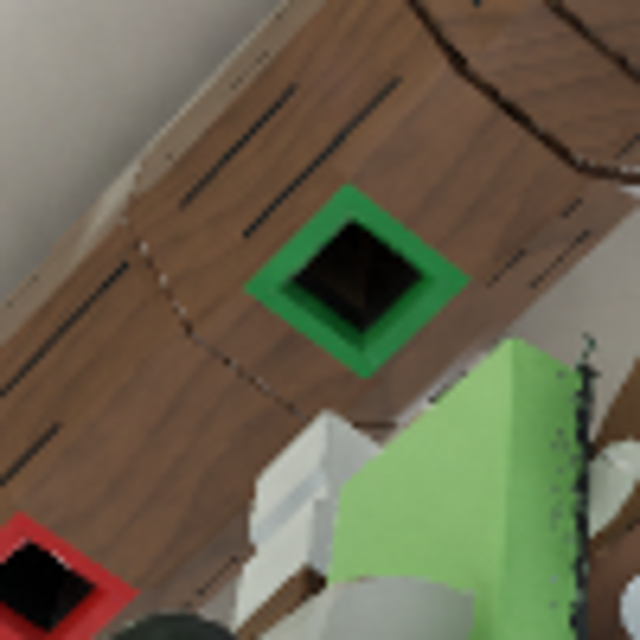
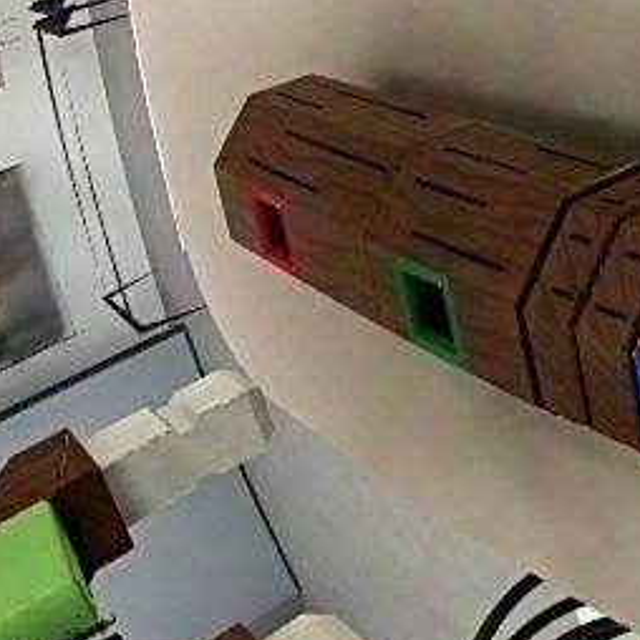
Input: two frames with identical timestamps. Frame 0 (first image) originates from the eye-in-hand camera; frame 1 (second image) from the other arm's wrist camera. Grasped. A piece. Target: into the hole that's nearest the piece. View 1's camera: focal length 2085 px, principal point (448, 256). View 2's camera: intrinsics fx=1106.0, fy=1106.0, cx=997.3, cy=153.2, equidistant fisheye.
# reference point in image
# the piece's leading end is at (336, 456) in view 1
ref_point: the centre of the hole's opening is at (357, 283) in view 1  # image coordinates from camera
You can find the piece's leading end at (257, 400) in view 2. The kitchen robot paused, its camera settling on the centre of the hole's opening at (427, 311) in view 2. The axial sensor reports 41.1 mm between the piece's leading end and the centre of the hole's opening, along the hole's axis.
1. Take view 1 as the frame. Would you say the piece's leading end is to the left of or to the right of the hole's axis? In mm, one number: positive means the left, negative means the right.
-0.1
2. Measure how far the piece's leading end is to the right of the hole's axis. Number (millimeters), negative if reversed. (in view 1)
0.1
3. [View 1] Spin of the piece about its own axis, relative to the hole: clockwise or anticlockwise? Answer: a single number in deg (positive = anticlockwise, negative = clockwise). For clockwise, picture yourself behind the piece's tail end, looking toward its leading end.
1
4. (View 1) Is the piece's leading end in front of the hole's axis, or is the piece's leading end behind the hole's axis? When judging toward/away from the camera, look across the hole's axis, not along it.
In front
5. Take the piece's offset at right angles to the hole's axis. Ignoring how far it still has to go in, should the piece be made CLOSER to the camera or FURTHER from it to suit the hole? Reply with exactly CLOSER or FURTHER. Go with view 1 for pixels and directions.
FURTHER
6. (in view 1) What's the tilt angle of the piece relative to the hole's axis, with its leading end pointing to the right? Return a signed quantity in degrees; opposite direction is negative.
0
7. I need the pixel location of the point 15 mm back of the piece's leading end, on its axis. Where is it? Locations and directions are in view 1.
(326, 539)
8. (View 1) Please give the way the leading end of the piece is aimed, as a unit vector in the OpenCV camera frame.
[0.02, -0.49, 0.87]
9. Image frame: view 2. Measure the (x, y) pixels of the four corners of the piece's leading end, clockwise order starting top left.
(238, 367), (261, 384), (278, 434), (254, 415)
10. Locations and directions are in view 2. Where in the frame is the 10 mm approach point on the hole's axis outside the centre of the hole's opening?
(388, 332)
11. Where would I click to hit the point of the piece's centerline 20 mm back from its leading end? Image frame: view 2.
(166, 450)
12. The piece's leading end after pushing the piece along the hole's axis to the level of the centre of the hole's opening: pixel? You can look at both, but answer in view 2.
(431, 309)
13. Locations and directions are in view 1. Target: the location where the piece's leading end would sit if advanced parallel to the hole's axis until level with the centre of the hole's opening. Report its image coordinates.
(359, 270)
